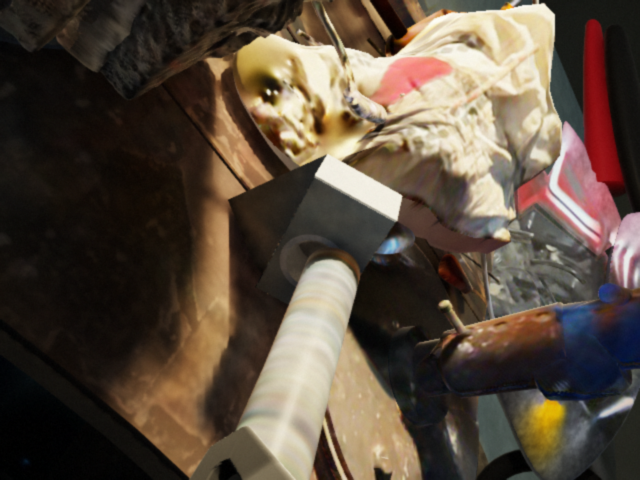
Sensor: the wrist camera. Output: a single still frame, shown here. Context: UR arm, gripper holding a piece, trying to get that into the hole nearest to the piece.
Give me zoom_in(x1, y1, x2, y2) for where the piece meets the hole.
zoom_in(220, 200, 450, 430)
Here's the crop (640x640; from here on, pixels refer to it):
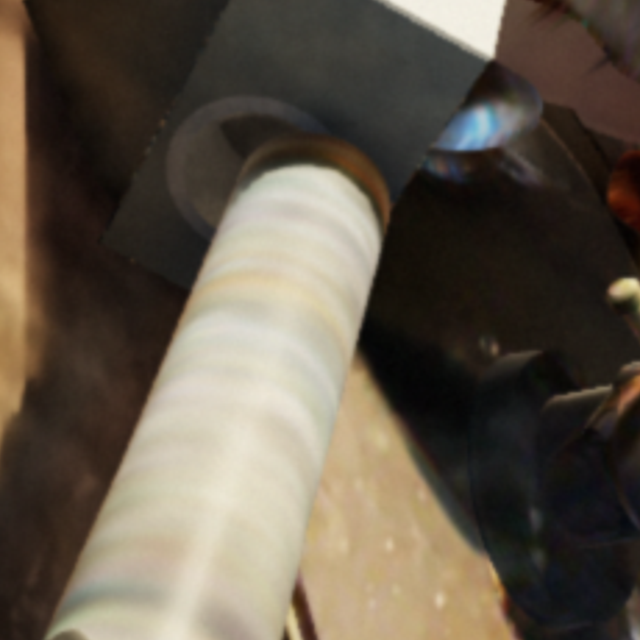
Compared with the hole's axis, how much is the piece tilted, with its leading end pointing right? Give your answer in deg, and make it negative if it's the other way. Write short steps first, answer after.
Leading end at (314, 196)
50 mm back along its center line: (256, 369)
If it were straight, that would be at (250, 368)
The difference has a component of 5.8 px right
At about 6.55 px/mm, that's 5.8 / 6.55 = 0.9 mm
Its back end leans asin(0.9 / 50) = 1° that way, so its leading end points left
=> -1
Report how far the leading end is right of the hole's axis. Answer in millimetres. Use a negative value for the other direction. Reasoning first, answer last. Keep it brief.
Leading end at (314, 196), hole at (258, 181)
Gap along the axis ≈ 1.3 mm
Pushed straight in, it lands at (315, 193)
Its miss has a component of 57.3 px right
Scale that way ≈ 5.48 px/mm
Offset = 57.3 / 5.48 = 10.5 mm
=> +10.5
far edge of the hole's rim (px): (235, 240)
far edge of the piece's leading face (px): (289, 255)
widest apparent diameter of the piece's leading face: 155 px
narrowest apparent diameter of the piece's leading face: 128 px
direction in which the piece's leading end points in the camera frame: [0.20, -0.48, 0.86]
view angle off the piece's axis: 34 degrees
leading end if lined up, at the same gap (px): (256, 184)
